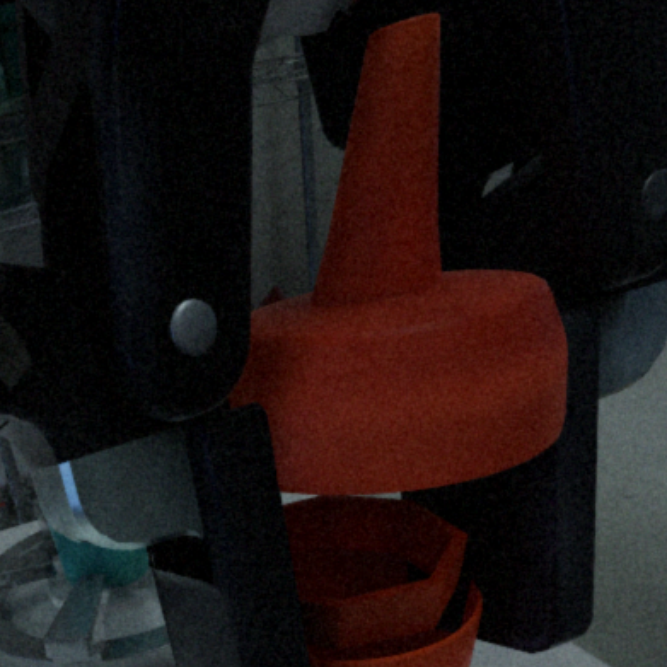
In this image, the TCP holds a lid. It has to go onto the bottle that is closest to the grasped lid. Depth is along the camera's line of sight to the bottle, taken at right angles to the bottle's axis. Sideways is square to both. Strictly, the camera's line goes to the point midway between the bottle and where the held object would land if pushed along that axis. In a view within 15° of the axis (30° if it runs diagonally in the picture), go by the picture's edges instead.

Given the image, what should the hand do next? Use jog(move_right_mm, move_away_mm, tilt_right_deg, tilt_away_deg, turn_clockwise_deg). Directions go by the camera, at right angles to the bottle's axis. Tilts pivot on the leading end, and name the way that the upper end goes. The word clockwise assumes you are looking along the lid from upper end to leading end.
jog(-1.9, 1.9, -1, 0, 0)
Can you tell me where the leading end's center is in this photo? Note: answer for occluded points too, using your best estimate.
[358, 433]
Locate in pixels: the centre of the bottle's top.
[333, 542]
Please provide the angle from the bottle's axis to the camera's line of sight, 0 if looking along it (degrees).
61
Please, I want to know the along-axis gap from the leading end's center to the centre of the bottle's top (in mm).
14.6
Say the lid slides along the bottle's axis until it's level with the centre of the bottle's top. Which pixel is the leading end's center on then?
[348, 549]
